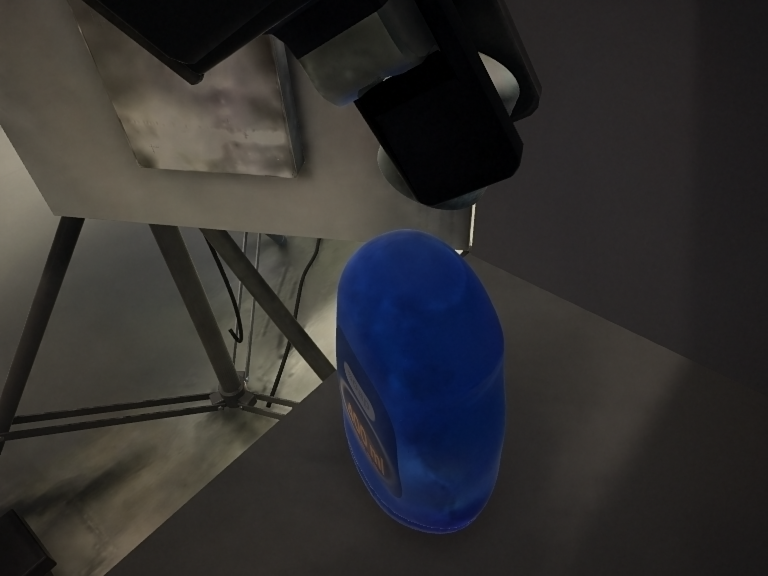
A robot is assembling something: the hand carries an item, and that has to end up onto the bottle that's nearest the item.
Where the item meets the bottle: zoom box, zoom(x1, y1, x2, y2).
zoom(320, 90, 540, 310)
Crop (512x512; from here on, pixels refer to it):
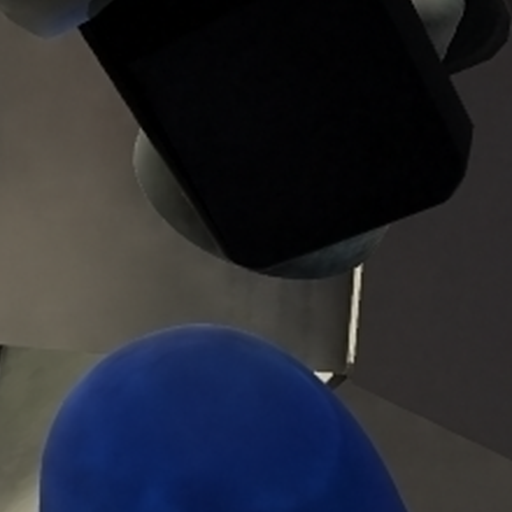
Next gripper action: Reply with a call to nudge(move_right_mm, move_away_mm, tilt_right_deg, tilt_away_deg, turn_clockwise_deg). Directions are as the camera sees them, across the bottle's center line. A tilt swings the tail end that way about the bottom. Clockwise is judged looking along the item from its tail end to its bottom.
nudge(-4.7, 2.5, -19, 3, 0)
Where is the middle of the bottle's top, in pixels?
(213, 380)
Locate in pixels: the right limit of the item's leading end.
(380, 222)
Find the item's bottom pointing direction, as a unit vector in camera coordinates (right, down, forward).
[-0.28, 0.62, 0.74]
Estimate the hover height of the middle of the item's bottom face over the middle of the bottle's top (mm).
27.0 mm
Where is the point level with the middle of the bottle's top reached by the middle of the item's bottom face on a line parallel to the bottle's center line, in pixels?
(255, 395)
